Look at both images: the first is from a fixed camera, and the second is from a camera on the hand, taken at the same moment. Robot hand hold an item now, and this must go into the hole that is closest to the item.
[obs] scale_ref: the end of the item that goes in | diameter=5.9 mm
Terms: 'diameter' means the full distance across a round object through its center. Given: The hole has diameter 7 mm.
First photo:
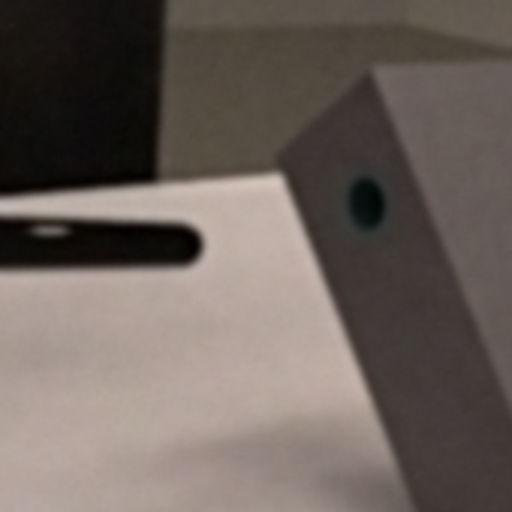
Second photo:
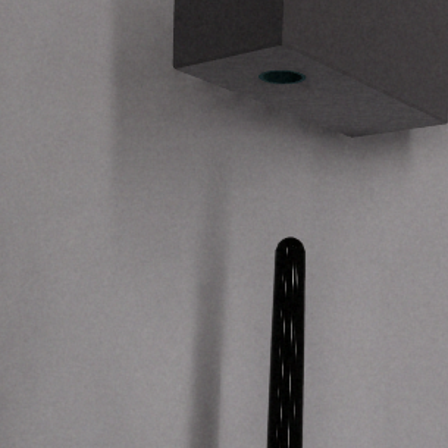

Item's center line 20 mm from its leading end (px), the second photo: (287, 347)
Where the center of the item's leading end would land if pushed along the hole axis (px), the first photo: (378, 225)
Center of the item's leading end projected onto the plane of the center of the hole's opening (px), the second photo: (295, 81)
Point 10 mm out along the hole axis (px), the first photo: (305, 210)

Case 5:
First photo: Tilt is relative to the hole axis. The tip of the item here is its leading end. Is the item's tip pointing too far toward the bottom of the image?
Yes
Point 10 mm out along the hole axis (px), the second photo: (280, 134)
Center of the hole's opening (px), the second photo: (282, 77)
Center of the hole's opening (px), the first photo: (366, 204)
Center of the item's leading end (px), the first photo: (199, 245)
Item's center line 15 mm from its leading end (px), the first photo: (91, 244)
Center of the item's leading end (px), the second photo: (290, 237)

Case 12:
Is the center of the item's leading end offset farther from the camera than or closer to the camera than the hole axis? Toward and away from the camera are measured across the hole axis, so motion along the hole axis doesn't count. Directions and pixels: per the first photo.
Closer

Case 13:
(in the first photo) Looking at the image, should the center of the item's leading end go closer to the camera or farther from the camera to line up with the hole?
Farther
